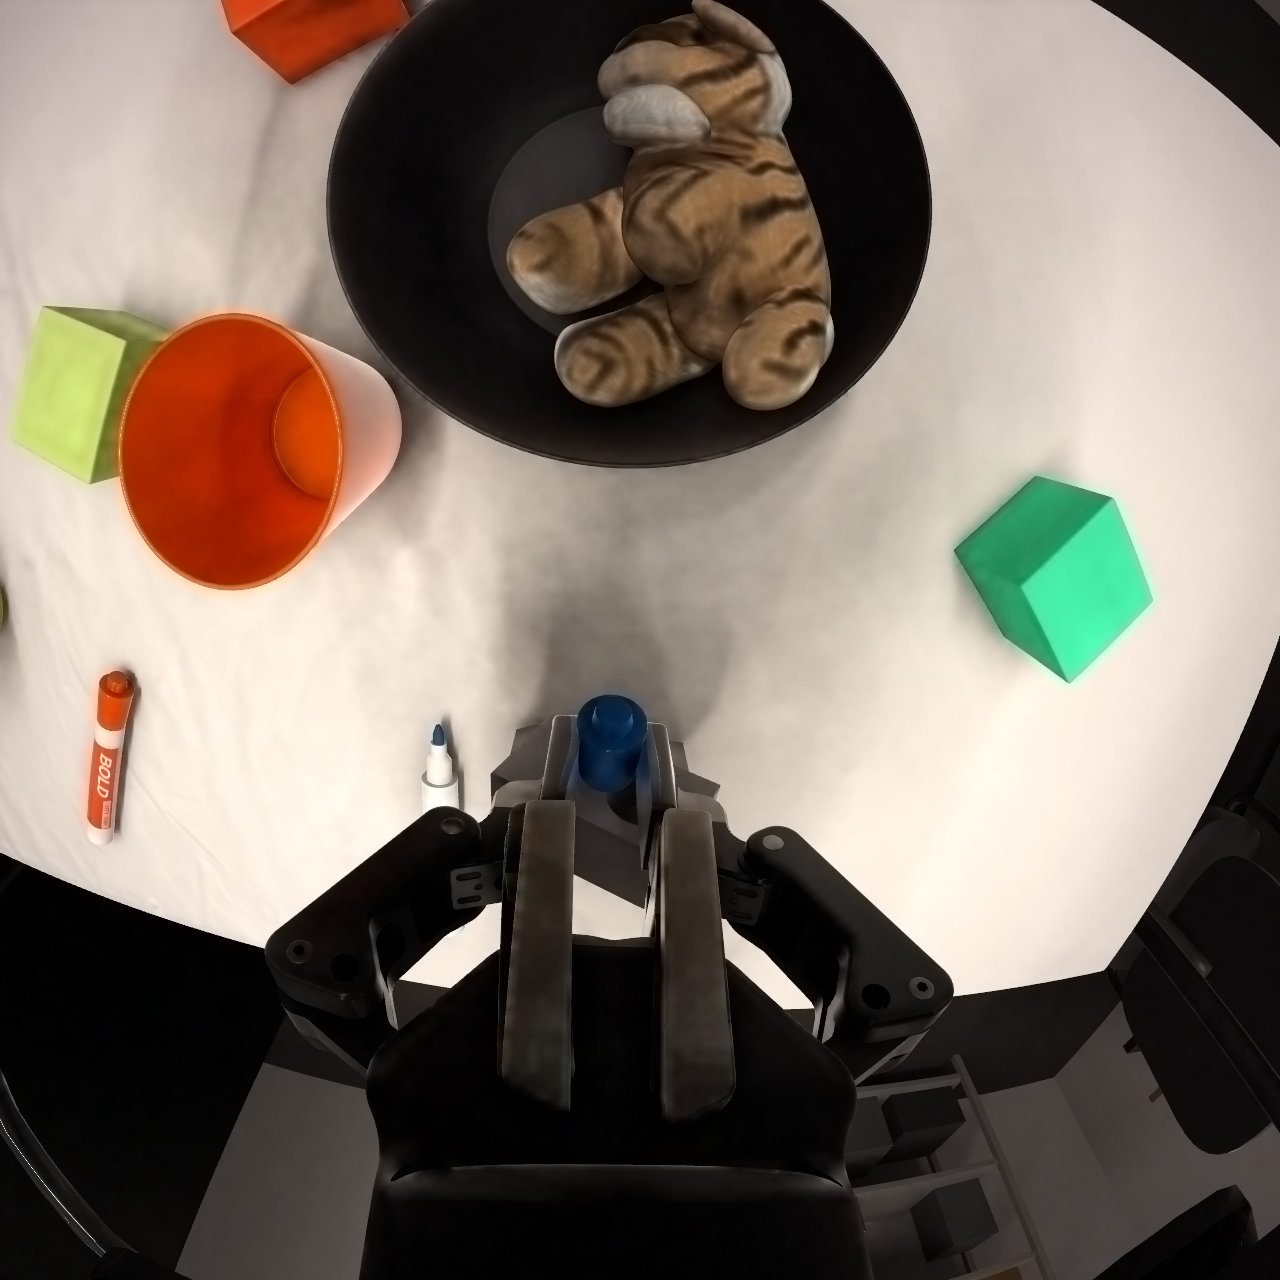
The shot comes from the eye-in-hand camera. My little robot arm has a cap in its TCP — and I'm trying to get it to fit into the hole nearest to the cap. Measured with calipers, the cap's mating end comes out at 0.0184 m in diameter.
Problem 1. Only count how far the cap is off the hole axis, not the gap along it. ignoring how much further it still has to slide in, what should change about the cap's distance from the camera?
make it closer
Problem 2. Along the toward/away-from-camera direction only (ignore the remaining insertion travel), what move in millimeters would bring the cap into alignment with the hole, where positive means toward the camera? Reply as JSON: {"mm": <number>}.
{"mm": 1.1}
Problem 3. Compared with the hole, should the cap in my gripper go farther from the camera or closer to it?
It should go closer to the camera.
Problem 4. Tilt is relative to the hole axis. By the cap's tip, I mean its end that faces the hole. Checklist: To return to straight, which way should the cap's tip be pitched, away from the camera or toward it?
The tip should be pitched 14° toward the camera.
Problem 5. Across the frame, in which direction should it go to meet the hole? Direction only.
right
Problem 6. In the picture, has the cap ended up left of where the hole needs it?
Yes
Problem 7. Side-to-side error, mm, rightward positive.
-12.5 mm
